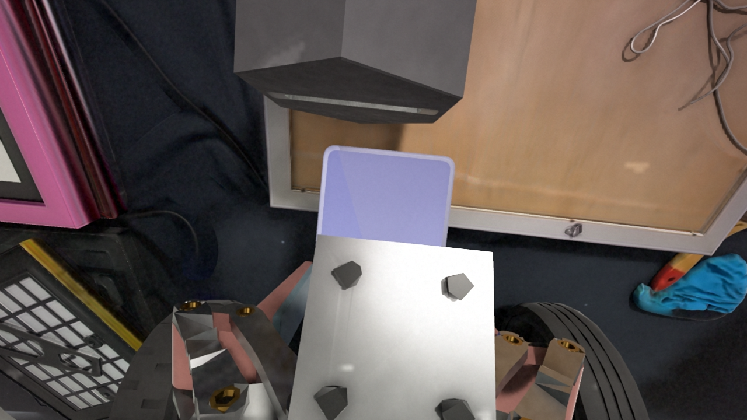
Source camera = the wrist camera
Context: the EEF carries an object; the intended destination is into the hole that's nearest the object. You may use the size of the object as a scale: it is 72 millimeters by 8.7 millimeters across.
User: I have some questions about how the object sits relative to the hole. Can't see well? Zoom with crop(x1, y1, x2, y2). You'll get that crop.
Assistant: crop(220, 40, 590, 410)
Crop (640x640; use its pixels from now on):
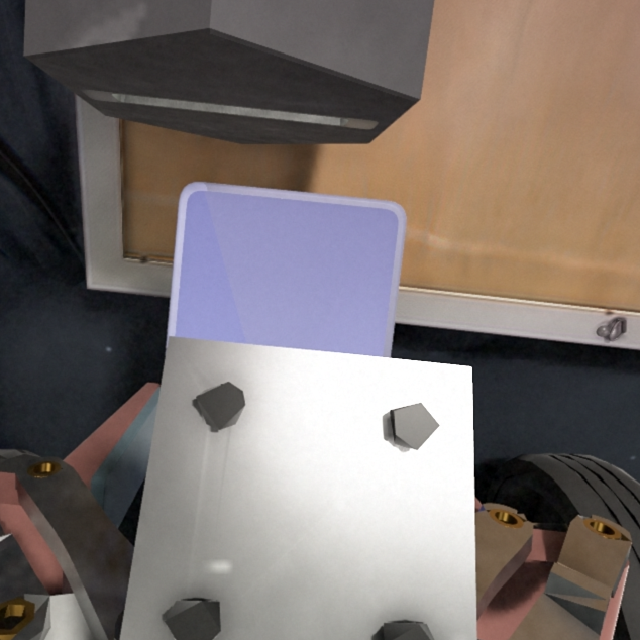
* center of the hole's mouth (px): (231,110)
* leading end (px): (294,192)
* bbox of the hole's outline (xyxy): [110, 93, 349, 126]
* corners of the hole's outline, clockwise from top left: (110,93), (349,119), (344,126), (119,101)
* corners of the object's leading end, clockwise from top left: (186,179), (403,201), (396,204), (191,183)
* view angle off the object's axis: 81°
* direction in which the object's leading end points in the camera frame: [0.10, -0.99, -0.07]
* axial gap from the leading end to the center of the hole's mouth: 22.9 mm
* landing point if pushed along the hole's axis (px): (302,118)
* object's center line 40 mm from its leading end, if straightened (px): (280,315)
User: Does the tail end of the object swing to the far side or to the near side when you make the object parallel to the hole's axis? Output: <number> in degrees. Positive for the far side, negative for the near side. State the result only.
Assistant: 3
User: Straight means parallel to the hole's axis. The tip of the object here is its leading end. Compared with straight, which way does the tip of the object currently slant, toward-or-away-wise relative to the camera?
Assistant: Away from the camera
